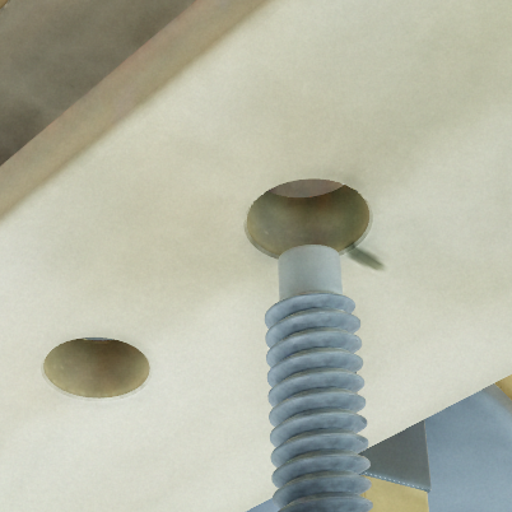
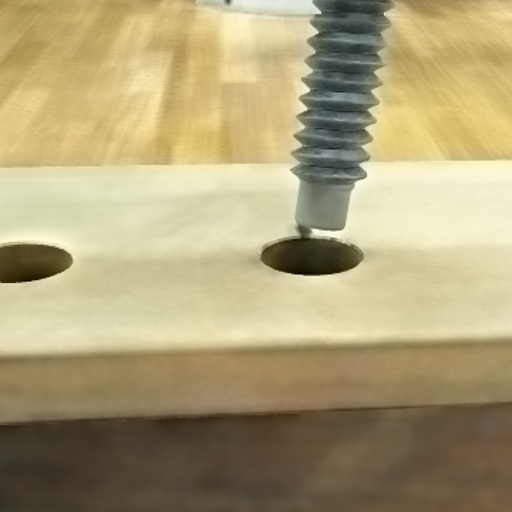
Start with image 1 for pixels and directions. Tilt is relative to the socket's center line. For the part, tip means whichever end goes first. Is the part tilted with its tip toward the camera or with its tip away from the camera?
It's tilted 14° with its tip toward the camera.
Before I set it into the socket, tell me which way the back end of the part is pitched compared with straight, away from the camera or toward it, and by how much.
Away from the camera by 14°
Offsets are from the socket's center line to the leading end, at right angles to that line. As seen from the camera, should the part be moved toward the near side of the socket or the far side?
near
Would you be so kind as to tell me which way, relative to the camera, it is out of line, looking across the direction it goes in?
Away from the camera
